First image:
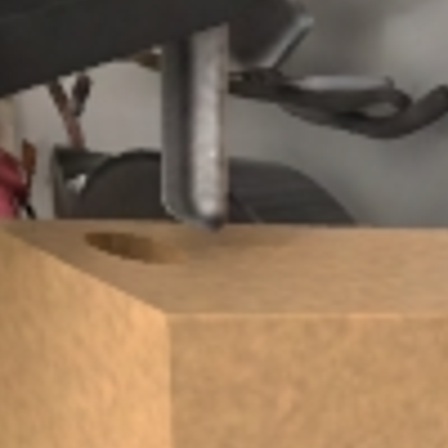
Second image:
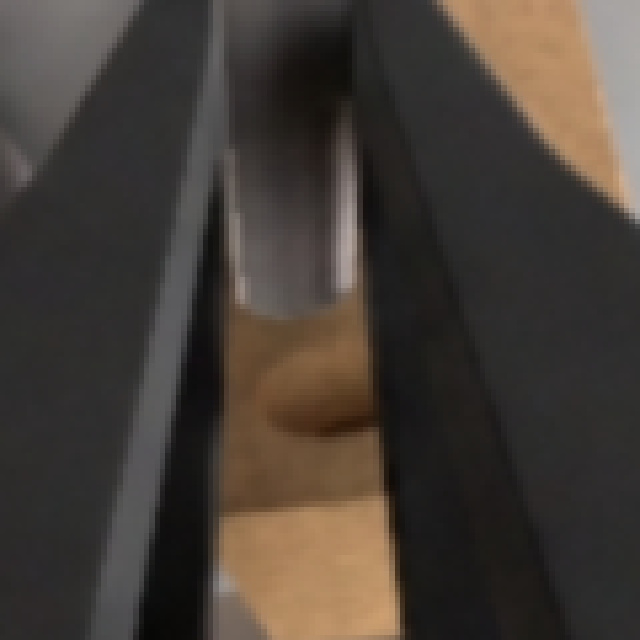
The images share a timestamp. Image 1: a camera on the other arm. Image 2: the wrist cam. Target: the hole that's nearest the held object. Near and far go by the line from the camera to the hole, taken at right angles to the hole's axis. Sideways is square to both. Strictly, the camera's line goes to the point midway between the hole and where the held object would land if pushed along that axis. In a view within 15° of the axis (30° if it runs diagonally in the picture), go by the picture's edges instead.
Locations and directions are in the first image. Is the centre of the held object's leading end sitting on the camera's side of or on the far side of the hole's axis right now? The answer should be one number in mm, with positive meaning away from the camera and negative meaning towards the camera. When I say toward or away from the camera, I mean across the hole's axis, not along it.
7.1
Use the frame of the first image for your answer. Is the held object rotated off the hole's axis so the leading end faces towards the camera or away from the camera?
Away
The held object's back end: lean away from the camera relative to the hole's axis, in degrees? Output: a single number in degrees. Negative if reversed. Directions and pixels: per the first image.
-12.4
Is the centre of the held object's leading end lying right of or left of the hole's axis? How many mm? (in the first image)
6.3 mm right
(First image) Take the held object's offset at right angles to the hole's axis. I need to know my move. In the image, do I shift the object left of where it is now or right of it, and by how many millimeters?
Left of it, 6.3 mm
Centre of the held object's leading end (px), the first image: [193, 222]
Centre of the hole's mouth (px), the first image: [135, 247]
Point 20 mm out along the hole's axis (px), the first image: [129, 92]
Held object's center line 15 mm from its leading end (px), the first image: [193, 117]
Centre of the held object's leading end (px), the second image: [291, 299]
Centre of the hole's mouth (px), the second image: [336, 389]
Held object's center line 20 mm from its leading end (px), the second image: [287, 184]
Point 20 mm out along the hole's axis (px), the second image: [287, 270]
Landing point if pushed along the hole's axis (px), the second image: [297, 314]
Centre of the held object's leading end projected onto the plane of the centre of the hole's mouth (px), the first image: [194, 242]
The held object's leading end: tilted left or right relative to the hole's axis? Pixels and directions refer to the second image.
Left
